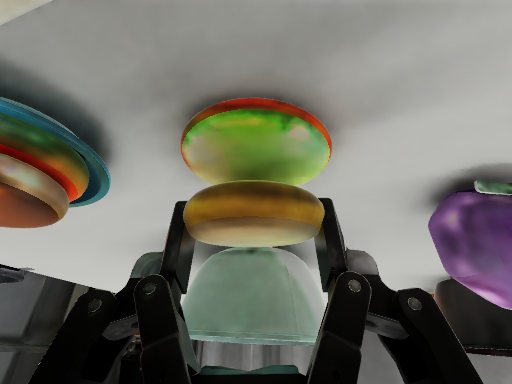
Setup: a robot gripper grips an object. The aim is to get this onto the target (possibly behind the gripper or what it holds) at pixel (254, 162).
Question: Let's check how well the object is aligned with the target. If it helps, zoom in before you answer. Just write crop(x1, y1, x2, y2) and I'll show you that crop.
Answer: crop(90, 60, 330, 300)
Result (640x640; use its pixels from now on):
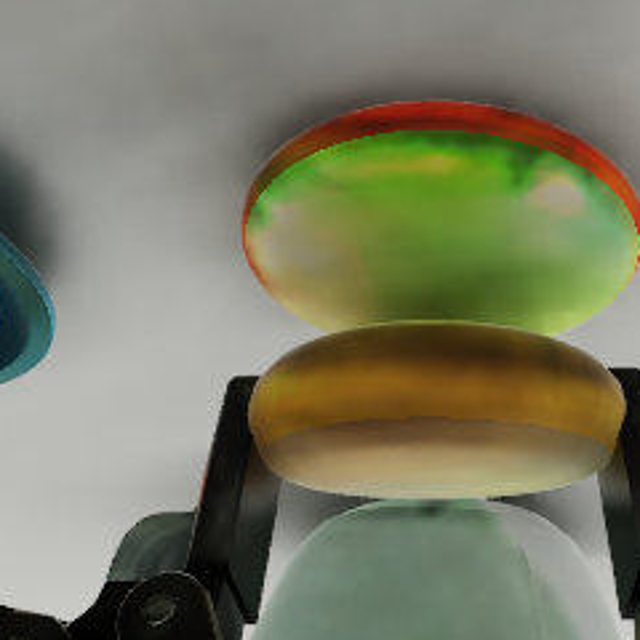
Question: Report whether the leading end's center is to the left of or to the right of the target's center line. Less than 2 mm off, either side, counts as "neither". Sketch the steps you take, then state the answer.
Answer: Leading end at [440, 371], target at [438, 272]
Gap along the axis ≈ 18.3 mm
Pushed straight on, it lands at [444, 288]
Its miss has a component of 6.4 px to the right
Scale that way ≈ 5.25 px/mm
Offset = 6.4 / 5.25 = 1.2 mm
So: neither
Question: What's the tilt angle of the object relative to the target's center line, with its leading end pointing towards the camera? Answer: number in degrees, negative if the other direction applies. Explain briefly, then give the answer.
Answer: Leading end at [440, 371]
10 mm back along its center line: [440, 425]
If it were straight, that would be at [439, 422]
The difference has a component of 3.4 px further from the camera
At about 2.35 px/mm, that's 3.4 / 2.35 = 1.4 mm
Its tail end leans asin(1.4 / 10) = 8° that way, so its leading end points nearer to the camera
So: 8
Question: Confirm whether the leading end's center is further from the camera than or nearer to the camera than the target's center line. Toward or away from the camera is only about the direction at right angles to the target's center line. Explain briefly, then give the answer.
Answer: Leading end at [440, 371], target at [438, 272]
Gap along the axis ≈ 18.3 mm
Pushed straight on, it lands at [444, 288]
Its miss has a component of 15.0 px further from the camera
Scale that way ≈ 3.03 px/mm
Offset = 15.0 / 3.03 = 5.0 mm
So: Further
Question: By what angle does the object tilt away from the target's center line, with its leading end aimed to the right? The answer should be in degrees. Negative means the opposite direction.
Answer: -1
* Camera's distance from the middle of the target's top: 14.3 cm
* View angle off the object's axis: 70°
